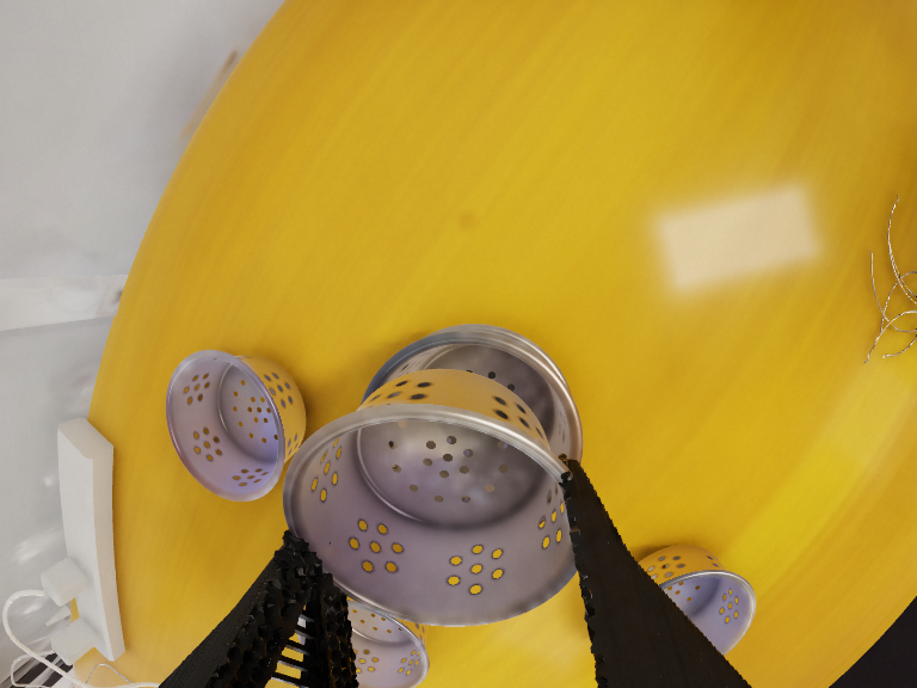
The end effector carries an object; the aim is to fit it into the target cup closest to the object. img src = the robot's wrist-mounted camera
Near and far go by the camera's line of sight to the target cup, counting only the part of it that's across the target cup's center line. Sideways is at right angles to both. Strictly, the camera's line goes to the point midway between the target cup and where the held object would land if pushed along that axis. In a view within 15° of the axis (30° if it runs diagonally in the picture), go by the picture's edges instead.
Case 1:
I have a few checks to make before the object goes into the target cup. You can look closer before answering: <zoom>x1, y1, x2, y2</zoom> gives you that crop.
<zoom>240, 200, 660, 620</zoom>
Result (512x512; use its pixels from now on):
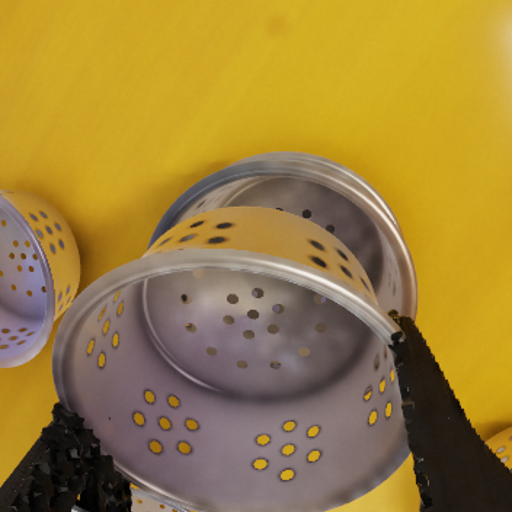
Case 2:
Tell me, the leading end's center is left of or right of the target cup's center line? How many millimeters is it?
left, 4.0 mm
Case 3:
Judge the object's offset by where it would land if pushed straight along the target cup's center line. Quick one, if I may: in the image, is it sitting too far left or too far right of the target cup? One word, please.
left
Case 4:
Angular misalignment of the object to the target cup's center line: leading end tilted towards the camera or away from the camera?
towards
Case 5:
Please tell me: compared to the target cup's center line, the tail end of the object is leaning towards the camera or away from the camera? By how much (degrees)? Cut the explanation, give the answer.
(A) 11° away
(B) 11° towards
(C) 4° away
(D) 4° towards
A
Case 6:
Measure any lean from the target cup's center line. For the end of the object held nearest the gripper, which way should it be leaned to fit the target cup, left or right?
left
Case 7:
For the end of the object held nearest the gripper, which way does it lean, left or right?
right
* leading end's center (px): (253, 313)
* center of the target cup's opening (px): (274, 303)
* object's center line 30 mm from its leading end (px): (235, 397)
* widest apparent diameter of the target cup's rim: 256 px
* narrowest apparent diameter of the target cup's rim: 235 px
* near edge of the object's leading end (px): (300, 213)
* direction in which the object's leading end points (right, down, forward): [0.10, -0.35, 0.93]
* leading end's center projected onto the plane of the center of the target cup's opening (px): (259, 300)
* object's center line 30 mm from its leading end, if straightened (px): (225, 369)
